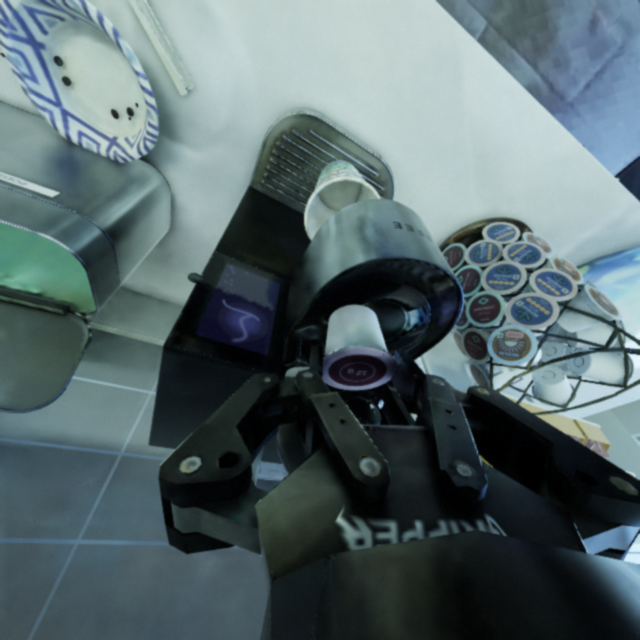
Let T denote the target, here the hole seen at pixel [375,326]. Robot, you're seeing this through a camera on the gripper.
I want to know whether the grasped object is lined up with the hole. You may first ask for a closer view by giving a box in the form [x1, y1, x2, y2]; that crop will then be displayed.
[270, 220, 480, 430]
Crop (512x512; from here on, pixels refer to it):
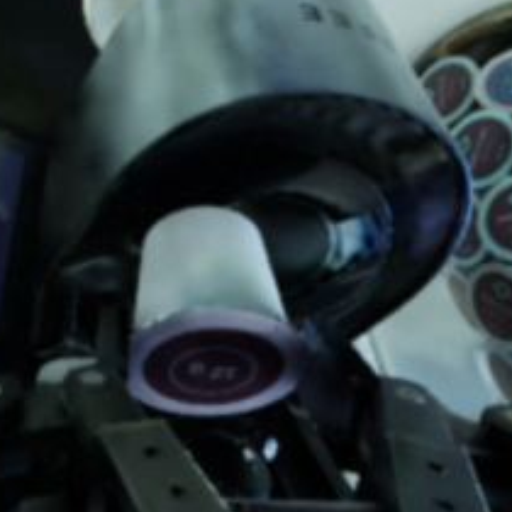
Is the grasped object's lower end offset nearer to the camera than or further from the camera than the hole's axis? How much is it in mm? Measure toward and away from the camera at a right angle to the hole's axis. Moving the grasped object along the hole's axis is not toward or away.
Nearer, 14.2 mm
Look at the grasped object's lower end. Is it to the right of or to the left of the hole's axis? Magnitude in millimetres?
Left, 17.0 mm
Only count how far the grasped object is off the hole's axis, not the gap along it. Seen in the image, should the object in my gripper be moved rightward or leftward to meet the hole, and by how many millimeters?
Rightward, 17.0 mm
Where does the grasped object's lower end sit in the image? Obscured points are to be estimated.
(201,247)
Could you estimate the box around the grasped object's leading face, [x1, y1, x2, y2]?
[142, 204, 261, 285]
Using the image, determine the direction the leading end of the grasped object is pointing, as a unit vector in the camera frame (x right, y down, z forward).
[0.02, -0.72, 0.69]
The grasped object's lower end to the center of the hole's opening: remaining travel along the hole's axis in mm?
3.8 mm
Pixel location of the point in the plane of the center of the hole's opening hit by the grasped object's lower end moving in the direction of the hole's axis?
(200,239)
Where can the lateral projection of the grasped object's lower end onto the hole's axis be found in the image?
(259,268)
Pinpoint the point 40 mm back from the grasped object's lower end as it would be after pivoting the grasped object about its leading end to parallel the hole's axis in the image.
(214,356)
